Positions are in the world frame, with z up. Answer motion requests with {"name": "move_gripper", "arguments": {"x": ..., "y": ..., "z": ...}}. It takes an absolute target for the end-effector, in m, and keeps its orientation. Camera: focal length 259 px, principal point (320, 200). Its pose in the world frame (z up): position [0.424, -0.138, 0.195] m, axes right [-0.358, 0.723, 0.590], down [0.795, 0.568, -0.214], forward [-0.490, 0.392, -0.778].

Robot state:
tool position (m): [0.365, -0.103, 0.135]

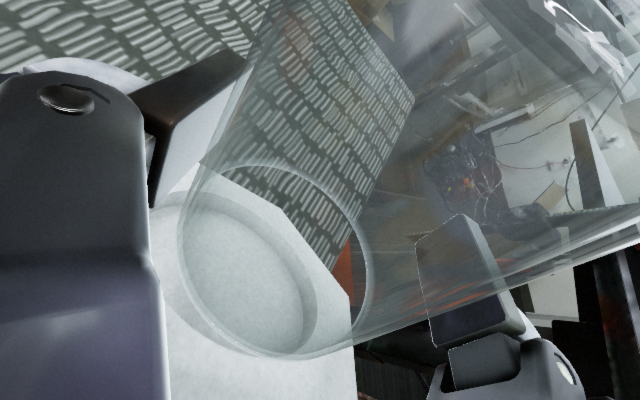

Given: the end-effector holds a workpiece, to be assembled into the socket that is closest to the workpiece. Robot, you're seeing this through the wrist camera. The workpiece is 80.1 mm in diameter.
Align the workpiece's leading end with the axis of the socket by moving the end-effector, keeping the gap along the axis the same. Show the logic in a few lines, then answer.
Now at [0.365, -0.103, 0.135]
Move by [-0.007, -0.006, -0.006]
x: 0.365 - 0.007 = 0.358
y: -0.103 - 0.006 = -0.109
z: 0.135 - 0.006 = 0.129
=> {"name": "move_gripper", "arguments": {"x": 0.358, "y": -0.109, "z": 0.129}}

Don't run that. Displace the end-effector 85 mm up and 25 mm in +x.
{"name": "move_gripper", "arguments": {"x": 0.390, "y": -0.103, "z": 0.220}}
